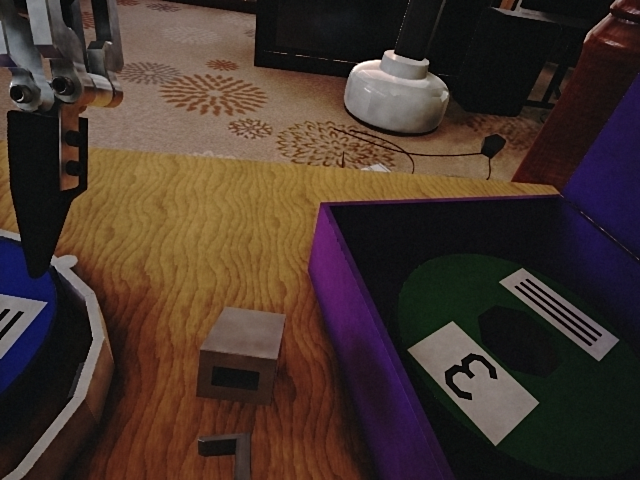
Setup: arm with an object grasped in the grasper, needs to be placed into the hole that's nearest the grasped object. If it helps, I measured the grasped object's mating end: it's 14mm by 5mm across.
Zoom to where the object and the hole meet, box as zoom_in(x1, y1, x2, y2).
zoom_in(140, 290, 330, 480)
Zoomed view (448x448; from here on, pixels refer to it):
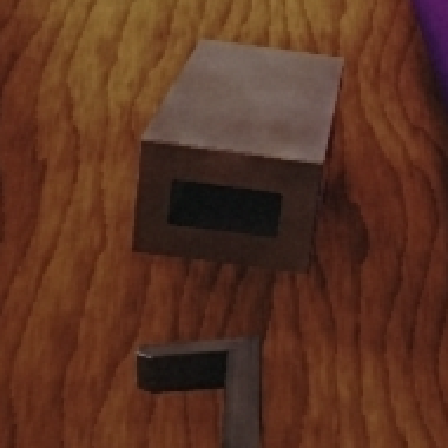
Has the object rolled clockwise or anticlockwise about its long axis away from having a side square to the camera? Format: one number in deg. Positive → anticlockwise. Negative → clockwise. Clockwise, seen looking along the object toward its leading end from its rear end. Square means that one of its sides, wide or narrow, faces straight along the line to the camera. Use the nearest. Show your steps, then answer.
Across its leading end, its midline runs from [137, 360] to [262, 351]
Square to the camera, that would run from [137, 356] to [262, 355]
So it's rolled about 5° anticlockwise
=> 5
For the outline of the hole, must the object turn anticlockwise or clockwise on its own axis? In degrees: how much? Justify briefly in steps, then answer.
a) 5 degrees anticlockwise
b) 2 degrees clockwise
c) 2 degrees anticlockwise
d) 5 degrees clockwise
Across its leading end, its midline runs from [137, 360] to [262, 351]
Matched to the hole, that would run from [137, 355] to [262, 356]
So it's rolled about 5° anticlockwise
=> d
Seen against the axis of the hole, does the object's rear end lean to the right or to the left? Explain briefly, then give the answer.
Leading end at [200, 356]
10 mm back along its center line: [194, 426]
If it were straight, that would be at [178, 426]
The difference has a component of 15.0 px to the right
At about 9.59 px/mm, that's 15.0 / 9.59 = 1.6 mm
Its rear end leans asin(1.6 / 10) = 9° that way, so its leading end points to the left
=> right
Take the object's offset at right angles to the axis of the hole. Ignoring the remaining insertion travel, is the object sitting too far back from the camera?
No.
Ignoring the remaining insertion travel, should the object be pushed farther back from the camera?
Yes.
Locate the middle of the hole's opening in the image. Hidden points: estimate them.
[224, 208]
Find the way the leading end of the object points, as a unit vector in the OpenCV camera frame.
[-0.16, -0.23, 0.96]
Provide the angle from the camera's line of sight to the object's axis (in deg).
41 degrees
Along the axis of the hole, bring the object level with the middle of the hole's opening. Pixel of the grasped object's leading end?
[251, 198]
